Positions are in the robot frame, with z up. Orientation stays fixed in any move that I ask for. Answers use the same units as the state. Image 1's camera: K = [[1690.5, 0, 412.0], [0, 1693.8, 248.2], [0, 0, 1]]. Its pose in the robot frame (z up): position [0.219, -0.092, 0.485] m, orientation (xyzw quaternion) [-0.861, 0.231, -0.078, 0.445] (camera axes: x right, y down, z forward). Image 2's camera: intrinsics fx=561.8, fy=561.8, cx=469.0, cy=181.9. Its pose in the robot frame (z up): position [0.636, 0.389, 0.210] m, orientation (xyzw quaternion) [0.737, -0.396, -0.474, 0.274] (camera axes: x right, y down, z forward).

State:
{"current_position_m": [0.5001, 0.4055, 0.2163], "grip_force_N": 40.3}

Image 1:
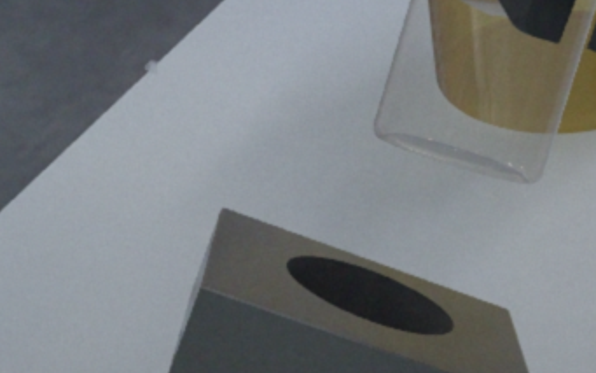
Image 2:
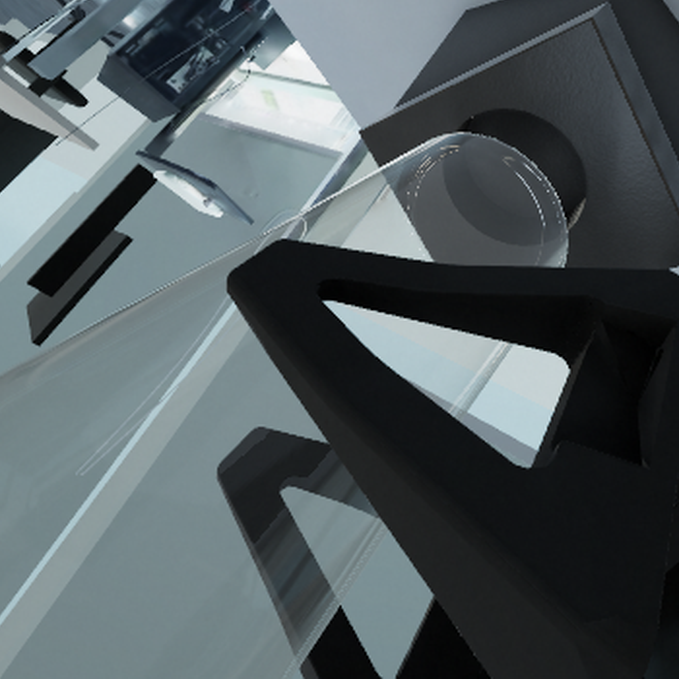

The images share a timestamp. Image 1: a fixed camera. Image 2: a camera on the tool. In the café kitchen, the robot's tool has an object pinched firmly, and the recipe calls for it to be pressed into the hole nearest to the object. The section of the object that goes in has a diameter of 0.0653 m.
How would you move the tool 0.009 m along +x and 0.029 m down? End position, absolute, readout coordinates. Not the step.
[0.5091, 0.4055, 0.1873]
